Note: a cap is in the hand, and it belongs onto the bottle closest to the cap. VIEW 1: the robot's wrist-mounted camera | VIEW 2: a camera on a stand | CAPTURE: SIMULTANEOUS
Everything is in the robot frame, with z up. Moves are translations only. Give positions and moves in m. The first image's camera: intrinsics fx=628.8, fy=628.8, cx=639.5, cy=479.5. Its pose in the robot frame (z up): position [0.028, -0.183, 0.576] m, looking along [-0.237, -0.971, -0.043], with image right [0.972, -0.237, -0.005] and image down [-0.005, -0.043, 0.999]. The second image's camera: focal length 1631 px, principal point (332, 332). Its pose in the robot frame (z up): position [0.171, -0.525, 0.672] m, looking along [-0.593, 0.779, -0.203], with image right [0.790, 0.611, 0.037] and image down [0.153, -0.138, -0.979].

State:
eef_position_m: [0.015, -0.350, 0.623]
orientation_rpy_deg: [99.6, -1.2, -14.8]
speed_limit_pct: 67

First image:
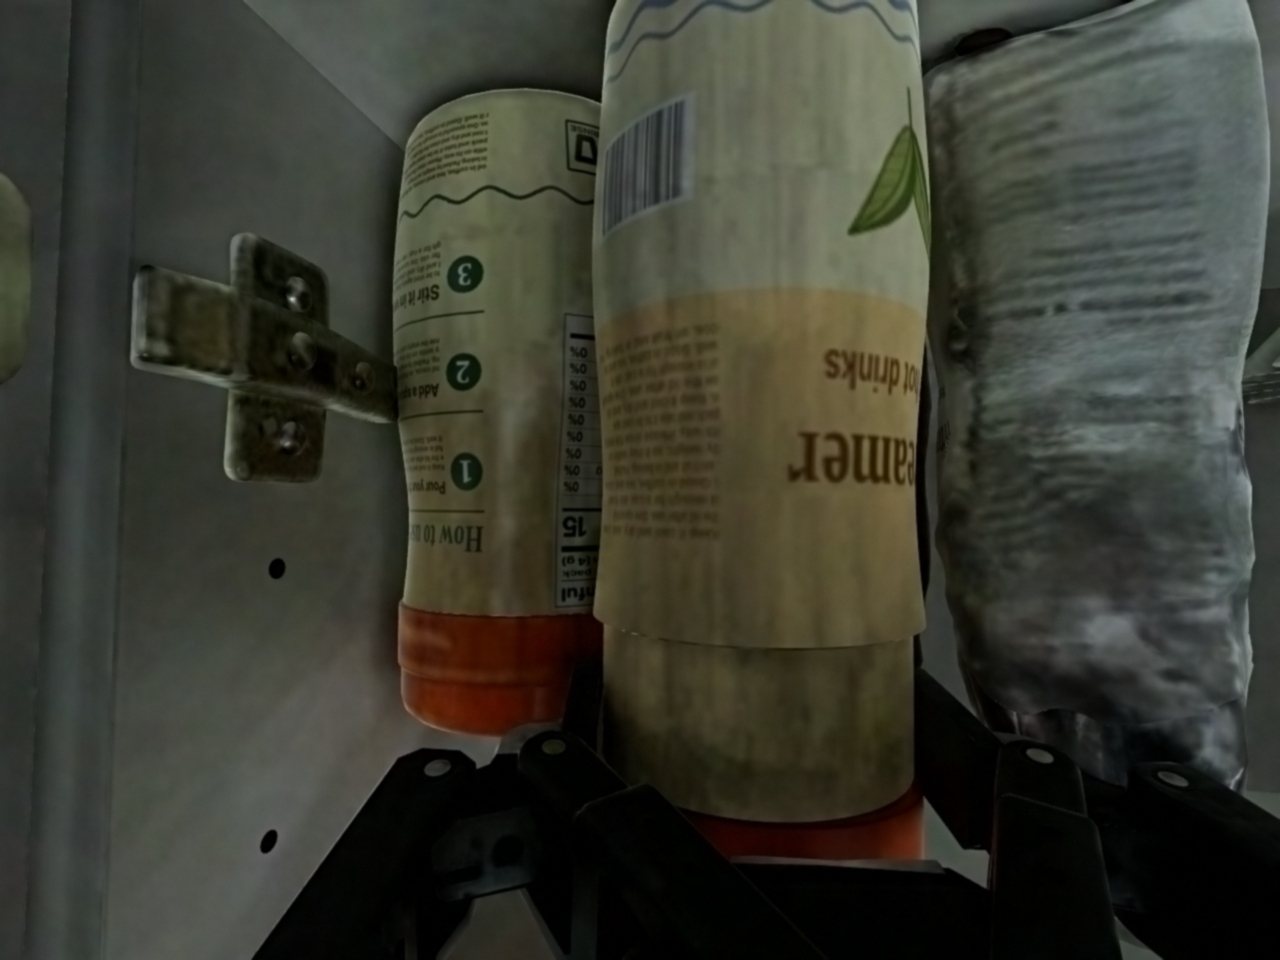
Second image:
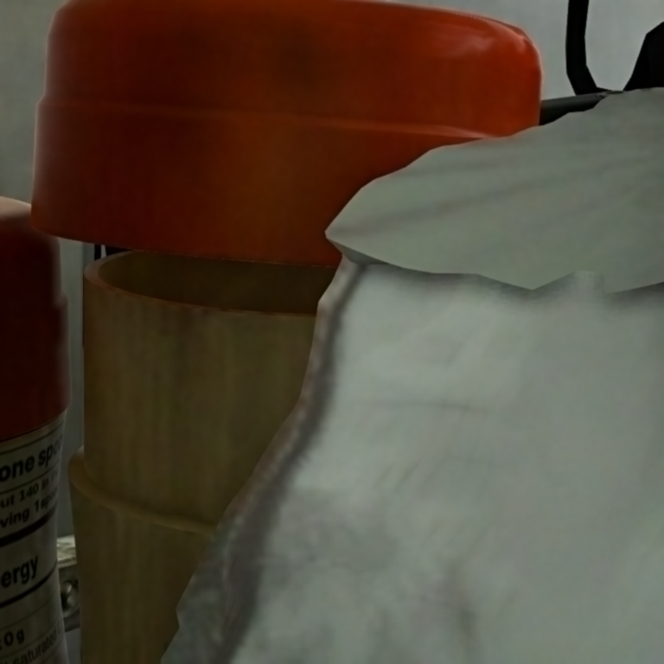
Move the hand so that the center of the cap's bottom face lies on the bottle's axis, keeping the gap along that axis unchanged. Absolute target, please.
[0.015, -0.344, 0.623]

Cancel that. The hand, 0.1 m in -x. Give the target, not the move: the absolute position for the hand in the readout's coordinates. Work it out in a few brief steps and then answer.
Now at [0.015, -0.350, 0.623]
Move by [-0.100, 0.000, 0.000]
x: 0.015 - 0.100 = -0.085
y: -0.350 + 0.000 = -0.350
z: 0.623 + 0.000 = 0.623
=> [-0.085, -0.350, 0.623]
